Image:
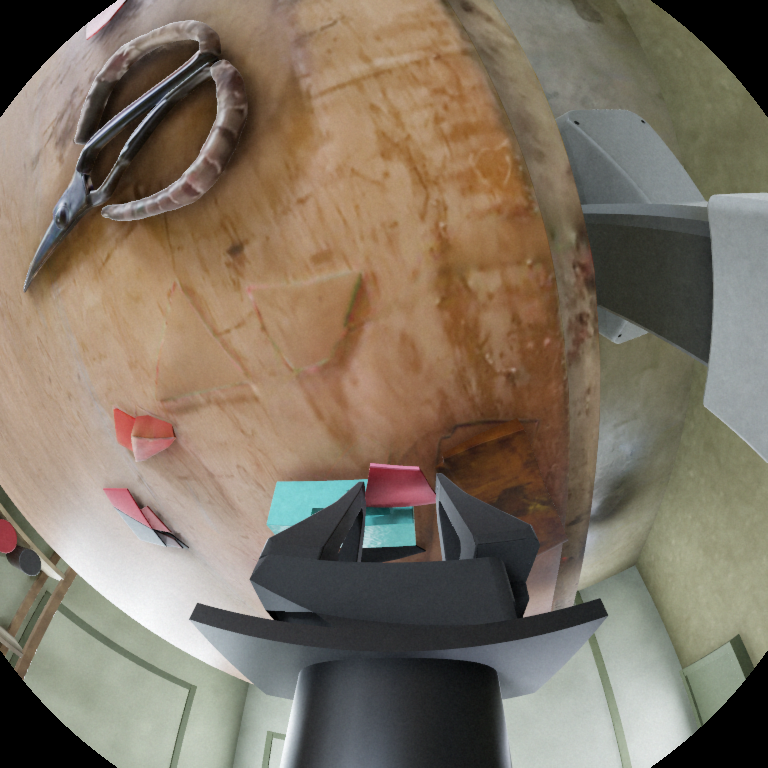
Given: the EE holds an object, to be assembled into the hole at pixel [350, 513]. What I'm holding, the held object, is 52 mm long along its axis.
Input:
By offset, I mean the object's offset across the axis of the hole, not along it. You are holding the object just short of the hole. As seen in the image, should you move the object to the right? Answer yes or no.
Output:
No
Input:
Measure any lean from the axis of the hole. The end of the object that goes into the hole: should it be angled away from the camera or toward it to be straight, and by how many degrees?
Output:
Toward the camera, 11°
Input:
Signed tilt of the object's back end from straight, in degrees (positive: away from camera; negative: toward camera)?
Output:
-11°
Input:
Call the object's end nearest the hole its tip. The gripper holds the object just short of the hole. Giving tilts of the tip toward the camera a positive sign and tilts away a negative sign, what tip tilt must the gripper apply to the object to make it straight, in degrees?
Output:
+11°
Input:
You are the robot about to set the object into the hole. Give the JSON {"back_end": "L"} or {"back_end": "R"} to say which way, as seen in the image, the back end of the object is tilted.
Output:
{"back_end": "L"}
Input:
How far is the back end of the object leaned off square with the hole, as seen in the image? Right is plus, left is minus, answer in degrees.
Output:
-4°
